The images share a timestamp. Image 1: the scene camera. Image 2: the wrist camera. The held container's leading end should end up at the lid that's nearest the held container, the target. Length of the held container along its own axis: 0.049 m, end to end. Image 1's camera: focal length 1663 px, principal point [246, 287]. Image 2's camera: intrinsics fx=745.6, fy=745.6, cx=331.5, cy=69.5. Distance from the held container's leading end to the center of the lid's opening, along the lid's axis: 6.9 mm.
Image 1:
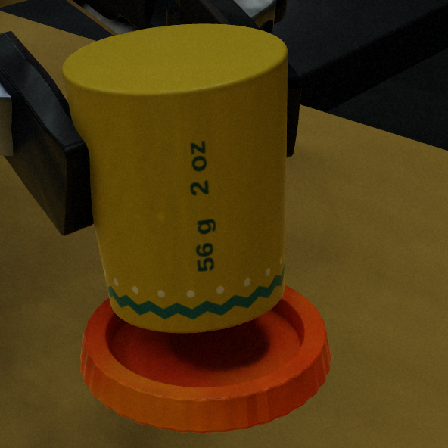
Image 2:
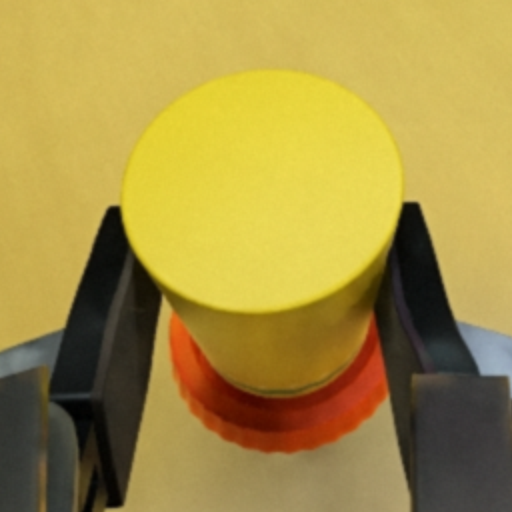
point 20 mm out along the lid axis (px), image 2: [277, 259]

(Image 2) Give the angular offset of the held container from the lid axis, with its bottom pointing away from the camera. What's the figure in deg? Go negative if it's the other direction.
7

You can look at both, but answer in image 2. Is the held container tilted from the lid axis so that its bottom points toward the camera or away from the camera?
away
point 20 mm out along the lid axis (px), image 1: [203, 242]
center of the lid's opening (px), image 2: [285, 314]
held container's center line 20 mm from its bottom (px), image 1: [188, 200]
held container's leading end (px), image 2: [283, 308]
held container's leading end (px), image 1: [197, 294]
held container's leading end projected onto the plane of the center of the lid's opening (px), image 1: [198, 324]
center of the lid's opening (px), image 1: [205, 330]
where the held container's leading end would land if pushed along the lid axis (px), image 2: [286, 325]

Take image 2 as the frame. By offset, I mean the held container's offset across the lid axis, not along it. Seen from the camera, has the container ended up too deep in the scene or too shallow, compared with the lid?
Too shallow

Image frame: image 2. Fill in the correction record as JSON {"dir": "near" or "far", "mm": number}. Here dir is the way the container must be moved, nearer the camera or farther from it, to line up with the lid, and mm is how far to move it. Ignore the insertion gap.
{"dir": "far", "mm": 2.6}
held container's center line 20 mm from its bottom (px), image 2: [276, 262]
